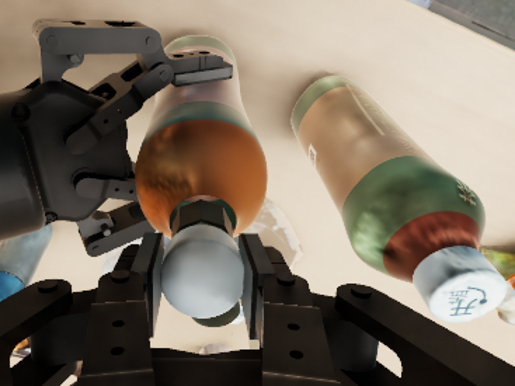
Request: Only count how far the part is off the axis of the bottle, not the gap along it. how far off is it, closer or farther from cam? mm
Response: farther, 3 mm

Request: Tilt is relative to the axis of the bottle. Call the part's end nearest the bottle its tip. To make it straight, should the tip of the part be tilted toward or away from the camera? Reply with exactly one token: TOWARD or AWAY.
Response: TOWARD

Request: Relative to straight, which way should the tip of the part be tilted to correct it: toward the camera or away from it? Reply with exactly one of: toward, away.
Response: toward
